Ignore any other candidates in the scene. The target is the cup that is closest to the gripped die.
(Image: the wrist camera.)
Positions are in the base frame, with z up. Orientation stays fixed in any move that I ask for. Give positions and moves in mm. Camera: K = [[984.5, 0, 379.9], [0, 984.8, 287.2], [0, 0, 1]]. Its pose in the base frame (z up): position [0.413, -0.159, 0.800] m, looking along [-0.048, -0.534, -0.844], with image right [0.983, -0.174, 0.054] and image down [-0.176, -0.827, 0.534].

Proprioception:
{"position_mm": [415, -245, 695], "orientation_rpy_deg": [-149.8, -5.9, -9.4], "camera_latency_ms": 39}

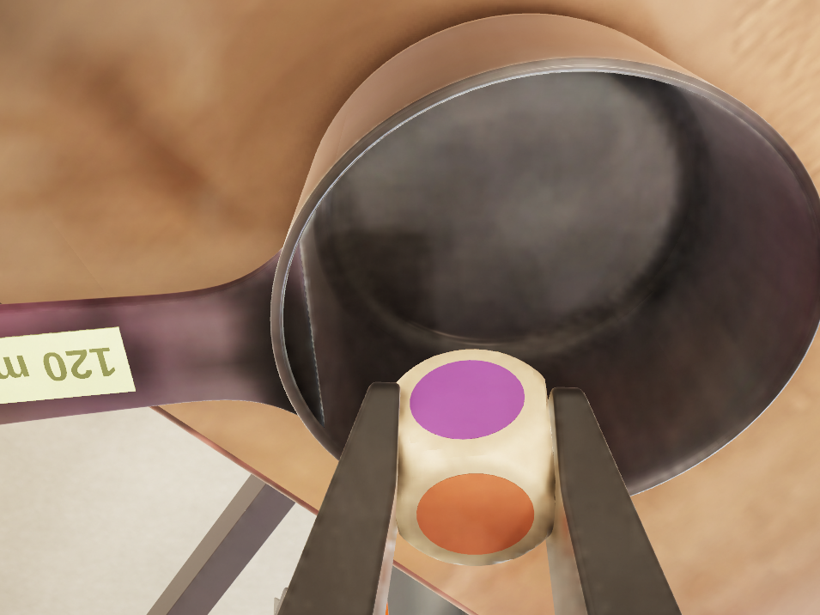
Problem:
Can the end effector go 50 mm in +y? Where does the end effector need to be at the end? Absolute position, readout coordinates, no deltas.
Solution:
[415, -195, 695]
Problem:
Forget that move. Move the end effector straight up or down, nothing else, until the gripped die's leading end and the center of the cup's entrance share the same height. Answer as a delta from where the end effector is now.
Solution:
[0, 0, -10]
